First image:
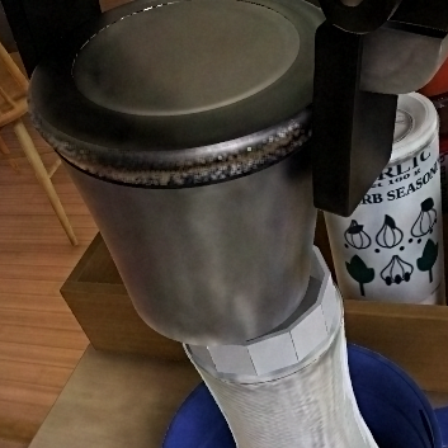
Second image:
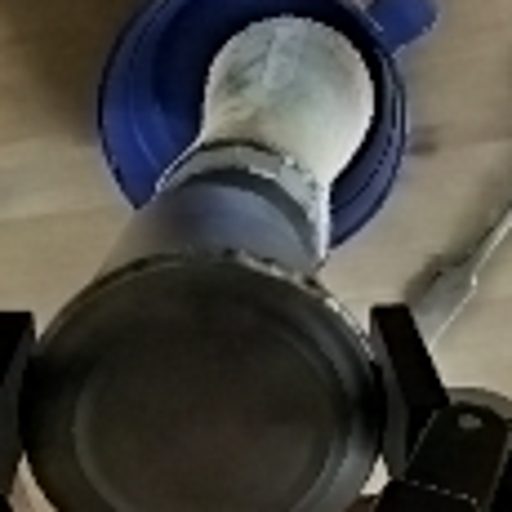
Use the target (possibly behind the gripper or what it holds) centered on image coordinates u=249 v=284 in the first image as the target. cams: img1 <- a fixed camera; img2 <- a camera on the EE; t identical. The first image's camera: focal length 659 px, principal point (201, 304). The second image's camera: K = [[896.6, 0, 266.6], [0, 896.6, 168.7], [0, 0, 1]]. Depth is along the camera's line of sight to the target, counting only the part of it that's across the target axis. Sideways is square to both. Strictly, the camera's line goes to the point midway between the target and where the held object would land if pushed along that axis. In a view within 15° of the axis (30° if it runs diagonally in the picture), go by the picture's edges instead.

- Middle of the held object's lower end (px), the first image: (218, 275)
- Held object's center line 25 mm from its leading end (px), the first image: (207, 202)
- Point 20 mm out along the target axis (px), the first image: (231, 229)
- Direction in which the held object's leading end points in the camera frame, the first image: [0.12, 0.66, 0.74]
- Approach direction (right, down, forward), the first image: [0.28, 0.68, 0.67]
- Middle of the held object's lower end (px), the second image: (208, 278)
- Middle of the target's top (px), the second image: (232, 245)
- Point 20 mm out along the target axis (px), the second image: (217, 282)
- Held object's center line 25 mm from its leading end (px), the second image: (207, 327)
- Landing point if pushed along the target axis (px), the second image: (214, 264)
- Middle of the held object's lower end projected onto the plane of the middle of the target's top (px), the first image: (225, 294)
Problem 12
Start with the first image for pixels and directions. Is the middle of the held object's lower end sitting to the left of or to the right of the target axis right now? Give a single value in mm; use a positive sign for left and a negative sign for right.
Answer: 7
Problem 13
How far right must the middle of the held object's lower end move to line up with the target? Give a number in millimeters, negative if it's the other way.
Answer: 7
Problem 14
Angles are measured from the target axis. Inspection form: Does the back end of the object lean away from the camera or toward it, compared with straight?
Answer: The back end leans 5.8° toward the camera.
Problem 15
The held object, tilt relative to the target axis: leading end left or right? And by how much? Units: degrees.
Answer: 8.4° left
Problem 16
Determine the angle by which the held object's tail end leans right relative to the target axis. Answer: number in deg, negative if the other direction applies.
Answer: 8.4
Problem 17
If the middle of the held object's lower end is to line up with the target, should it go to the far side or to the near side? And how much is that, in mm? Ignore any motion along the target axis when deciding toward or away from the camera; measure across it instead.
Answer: 1 mm to the far side
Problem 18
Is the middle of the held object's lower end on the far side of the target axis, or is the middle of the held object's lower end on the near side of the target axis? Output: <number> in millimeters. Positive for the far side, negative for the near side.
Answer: -1
